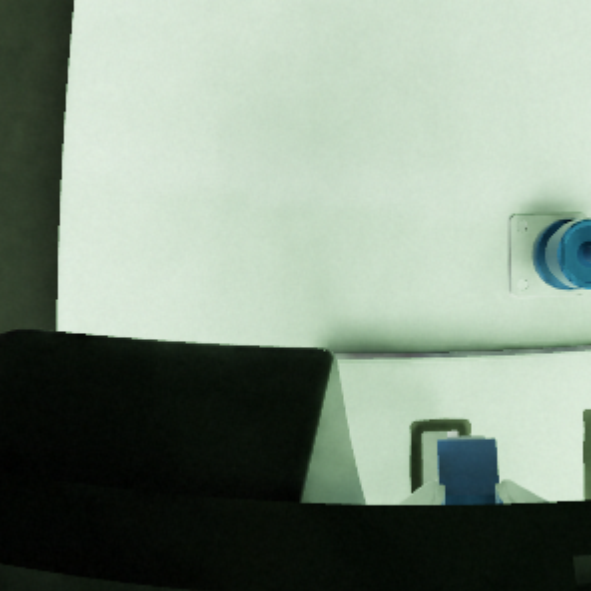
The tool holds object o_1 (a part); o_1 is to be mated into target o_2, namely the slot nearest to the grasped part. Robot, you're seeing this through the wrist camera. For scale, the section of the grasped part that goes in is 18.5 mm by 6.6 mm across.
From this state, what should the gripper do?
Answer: Tilt the part's tail end 12.4° right, pivoting on its leading end. Shift the part 1 mm right and 4 mm down in the image. Then slide it straight in.
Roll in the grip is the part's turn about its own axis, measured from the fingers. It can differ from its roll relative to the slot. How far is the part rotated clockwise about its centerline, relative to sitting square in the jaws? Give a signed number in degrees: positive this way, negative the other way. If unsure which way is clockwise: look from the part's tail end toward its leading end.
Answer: -0.6
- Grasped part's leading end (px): [467, 485]
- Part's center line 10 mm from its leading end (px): [468, 499]
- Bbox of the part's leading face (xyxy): [446, 435, 487, 535]
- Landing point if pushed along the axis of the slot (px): [438, 459]
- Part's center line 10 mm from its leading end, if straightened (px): [481, 498]
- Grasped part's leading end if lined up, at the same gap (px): [470, 506]
